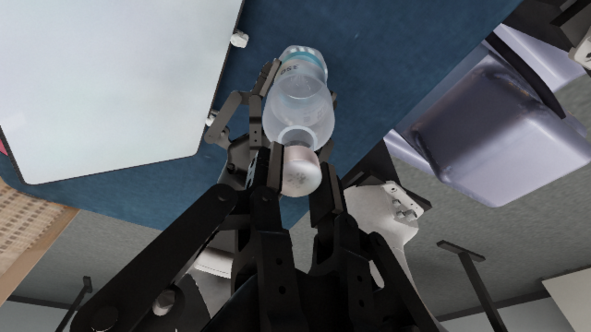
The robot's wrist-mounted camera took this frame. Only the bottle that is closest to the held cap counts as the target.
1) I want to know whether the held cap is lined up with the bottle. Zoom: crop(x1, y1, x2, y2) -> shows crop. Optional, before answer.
crop(220, 70, 370, 220)
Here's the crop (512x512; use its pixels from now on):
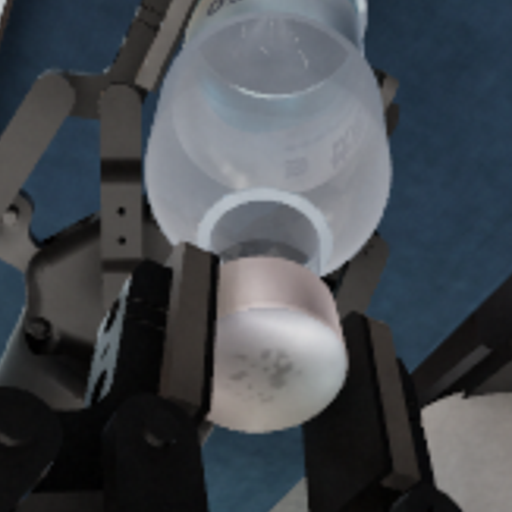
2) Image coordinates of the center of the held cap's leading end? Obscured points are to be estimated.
(257, 322)
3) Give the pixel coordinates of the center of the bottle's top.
(264, 245)
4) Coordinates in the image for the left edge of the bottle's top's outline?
(195, 242)
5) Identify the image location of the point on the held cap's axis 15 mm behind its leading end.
(263, 375)
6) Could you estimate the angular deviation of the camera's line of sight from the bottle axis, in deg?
38.4°
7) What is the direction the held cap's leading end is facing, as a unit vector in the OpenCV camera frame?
[-0.07, -0.63, 0.78]
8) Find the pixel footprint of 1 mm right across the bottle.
4.4
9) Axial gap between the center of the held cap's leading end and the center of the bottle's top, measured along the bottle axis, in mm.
34 mm
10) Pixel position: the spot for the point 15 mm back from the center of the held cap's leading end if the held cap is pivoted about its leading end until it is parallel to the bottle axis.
(254, 381)
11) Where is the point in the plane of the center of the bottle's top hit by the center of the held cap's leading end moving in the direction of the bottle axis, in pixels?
(262, 213)
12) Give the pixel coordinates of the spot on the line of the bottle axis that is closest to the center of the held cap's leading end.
(259, 354)
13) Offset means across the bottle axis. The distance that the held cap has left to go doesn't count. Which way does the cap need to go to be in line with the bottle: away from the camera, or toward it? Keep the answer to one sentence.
It needs to go away from the camera.
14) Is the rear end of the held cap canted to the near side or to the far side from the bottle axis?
Near side
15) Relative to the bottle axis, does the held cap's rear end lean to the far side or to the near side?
Near side
